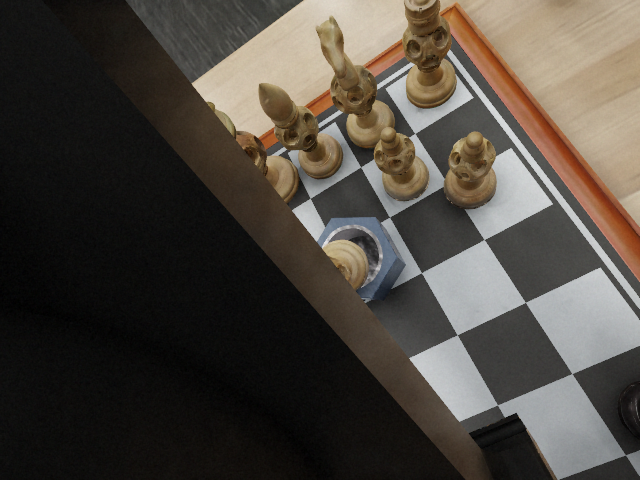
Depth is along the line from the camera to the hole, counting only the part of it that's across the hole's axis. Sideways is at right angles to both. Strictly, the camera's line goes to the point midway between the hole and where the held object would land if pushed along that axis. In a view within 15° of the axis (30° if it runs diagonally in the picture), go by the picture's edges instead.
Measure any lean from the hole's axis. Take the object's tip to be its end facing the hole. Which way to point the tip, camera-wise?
Toward the camera.
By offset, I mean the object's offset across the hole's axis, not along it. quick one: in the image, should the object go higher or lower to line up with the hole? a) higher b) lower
a
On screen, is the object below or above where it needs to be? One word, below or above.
below
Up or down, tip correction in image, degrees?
Down 10.3°
